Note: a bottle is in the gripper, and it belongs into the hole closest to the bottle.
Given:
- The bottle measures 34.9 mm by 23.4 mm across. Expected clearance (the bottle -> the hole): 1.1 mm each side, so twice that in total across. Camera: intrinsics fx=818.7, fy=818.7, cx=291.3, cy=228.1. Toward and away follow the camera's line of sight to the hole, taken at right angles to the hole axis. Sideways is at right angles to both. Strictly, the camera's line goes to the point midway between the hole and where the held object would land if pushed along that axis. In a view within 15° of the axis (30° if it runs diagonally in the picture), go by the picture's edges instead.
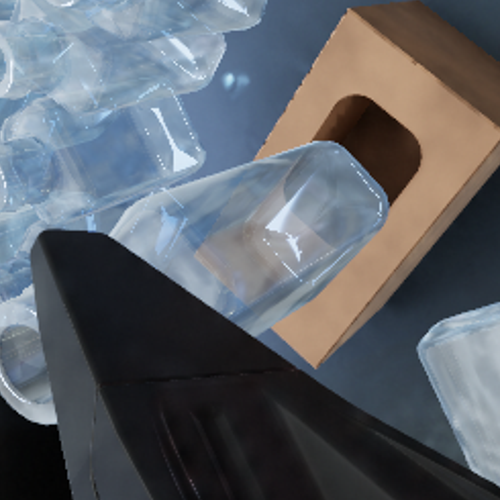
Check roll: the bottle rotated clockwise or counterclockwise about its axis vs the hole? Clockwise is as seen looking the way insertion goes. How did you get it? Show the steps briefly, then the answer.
Across its leading end, its midline runs from (284, 182) to (353, 258)
Matched to the hole, that would run from (281, 186) to (356, 254)
So it's rolled about 6° clockwise
Answer: clockwise
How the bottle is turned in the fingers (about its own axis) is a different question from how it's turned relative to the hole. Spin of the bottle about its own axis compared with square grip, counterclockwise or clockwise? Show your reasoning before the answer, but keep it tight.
Across its leading end, its midline runs from (284, 182) to (353, 258)
Square in the fingers, that would run from (282, 185) to (355, 255)
So it's rolled about 4° clockwise
Answer: clockwise
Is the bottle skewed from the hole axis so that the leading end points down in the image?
yes
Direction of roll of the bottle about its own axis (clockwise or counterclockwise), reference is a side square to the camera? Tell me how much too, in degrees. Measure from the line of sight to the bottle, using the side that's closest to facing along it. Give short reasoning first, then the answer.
Across its leading end, its midline runs from (284, 182) to (353, 258)
Square to the camera, that would run from (295, 173) to (341, 266)
So it's rolled about 19° counterclockwise
Answer: 19 degrees counterclockwise
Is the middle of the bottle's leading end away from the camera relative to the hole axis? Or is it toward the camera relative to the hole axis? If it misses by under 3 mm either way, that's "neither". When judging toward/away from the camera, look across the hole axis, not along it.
neither
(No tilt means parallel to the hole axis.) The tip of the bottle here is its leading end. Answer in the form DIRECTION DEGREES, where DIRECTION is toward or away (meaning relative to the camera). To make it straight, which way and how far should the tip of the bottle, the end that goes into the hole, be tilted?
away 2
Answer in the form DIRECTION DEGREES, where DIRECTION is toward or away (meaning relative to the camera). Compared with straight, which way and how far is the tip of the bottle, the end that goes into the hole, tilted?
toward 2
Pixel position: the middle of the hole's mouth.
(349, 174)
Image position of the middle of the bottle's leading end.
(318, 219)
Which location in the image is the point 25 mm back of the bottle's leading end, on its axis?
(255, 251)
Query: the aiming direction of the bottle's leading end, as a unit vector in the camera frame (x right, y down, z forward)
[0.51, -0.25, 0.83]
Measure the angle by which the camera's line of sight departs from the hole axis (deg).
27
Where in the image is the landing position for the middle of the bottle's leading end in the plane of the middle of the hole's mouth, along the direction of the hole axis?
(366, 191)
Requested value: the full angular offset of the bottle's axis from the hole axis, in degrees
3
